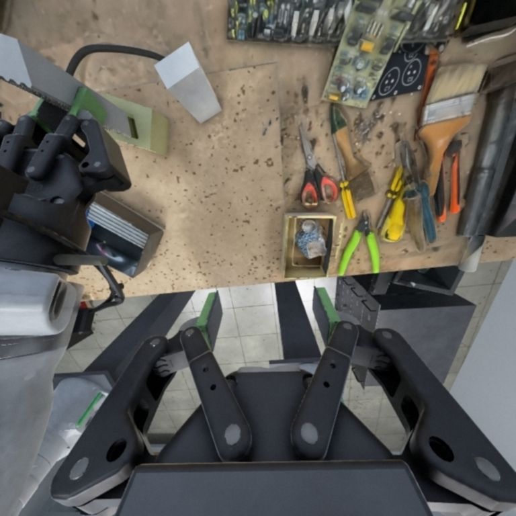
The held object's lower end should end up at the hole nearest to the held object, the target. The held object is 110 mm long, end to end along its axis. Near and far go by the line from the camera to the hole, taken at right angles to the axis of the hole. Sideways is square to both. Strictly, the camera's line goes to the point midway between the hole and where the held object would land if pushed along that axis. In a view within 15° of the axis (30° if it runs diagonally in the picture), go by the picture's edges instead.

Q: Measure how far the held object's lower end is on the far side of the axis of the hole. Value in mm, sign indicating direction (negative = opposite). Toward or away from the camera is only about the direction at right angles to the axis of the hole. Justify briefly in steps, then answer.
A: Leading end at [118, 122], hole at [125, 124]
Gap along the axis ≈ 19.5 mm
Pushed straight in, it lands at [128, 126]
Its miss has a component of 3.6 px to the near side
Scale that way ≈ 0.79 px/mm
Offset = 3.6 / 0.79 = 4.6 mm
=> -4.6
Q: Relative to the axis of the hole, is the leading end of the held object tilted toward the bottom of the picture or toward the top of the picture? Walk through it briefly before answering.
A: Leading end at [118, 122]
50 mm back along its center line: [82, 101]
If it were straight, that would be at [82, 106]
The difference has a component of 3.9 px toward the top of the picture
At about 1.1 px/mm, that's 3.9 / 1.1 = 3.5 mm
Its back end leans asin(3.5 / 50) = 4° that way, so its leading end points toward the bottom of the picture
=> down
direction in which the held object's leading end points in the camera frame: [0.01, -0.30, 0.96]
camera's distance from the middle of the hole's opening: 36.6 cm
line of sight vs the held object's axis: 37 degrees
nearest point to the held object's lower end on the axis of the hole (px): [114, 119]
